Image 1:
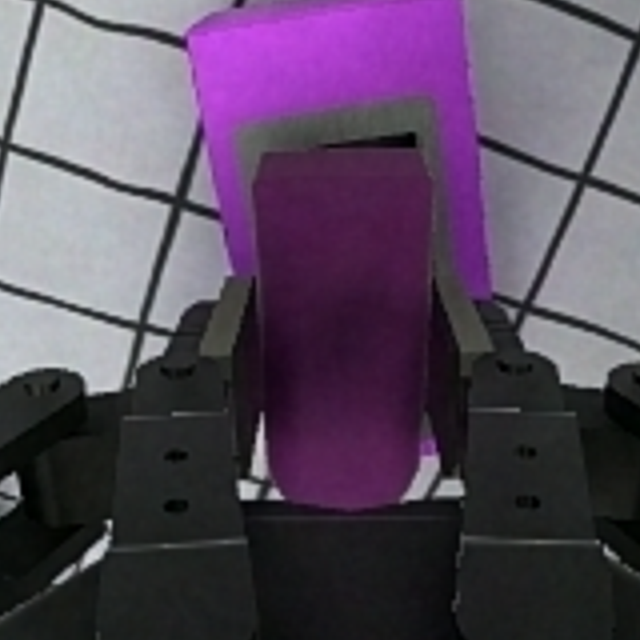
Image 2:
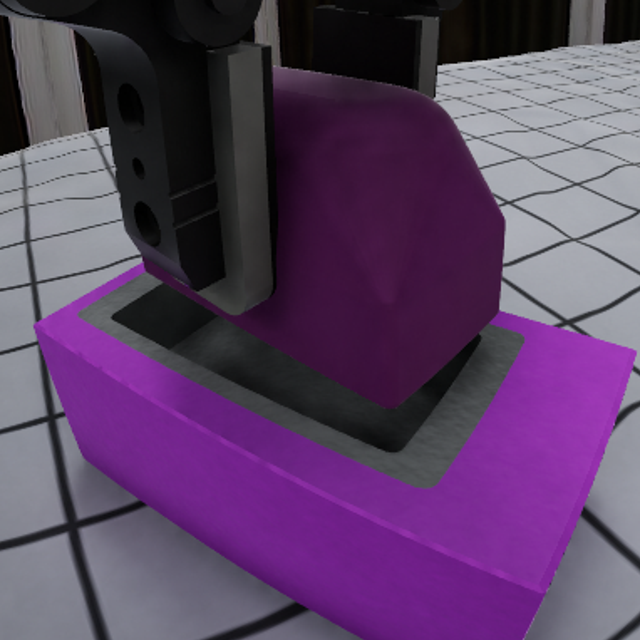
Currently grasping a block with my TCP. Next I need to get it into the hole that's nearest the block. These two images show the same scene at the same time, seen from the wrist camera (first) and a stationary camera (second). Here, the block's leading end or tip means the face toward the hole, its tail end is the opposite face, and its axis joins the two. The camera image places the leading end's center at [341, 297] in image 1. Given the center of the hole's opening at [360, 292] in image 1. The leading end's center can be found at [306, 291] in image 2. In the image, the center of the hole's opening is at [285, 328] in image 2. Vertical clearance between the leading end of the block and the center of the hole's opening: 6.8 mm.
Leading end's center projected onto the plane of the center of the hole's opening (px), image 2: [308, 322]
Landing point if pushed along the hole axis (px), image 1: [340, 284]
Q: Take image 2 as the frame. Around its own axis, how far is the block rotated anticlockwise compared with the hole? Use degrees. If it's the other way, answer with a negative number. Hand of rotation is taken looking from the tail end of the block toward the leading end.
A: -8
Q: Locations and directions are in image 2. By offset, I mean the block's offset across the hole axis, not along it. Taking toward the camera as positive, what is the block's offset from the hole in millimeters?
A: -1.3 mm
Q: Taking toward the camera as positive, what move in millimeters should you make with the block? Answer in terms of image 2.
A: 1.3 mm
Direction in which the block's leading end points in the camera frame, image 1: [0.03, -0.34, 0.94]
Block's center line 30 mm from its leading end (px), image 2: [294, 127]
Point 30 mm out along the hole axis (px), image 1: [366, 363]
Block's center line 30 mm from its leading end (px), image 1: [343, 375]
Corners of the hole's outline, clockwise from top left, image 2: [106, 316], [218, 249], [487, 335], [397, 456]
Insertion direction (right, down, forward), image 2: [0.04, 0.89, 0.45]
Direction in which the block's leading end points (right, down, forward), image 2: [0.05, 0.90, 0.44]
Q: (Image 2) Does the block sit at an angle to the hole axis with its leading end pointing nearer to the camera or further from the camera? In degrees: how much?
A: Nearer, 1°
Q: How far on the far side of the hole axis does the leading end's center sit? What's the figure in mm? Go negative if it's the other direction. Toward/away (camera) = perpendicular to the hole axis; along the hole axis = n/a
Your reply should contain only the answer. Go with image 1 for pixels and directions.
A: -2.2
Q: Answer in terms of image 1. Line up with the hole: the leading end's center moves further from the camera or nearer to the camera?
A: Further
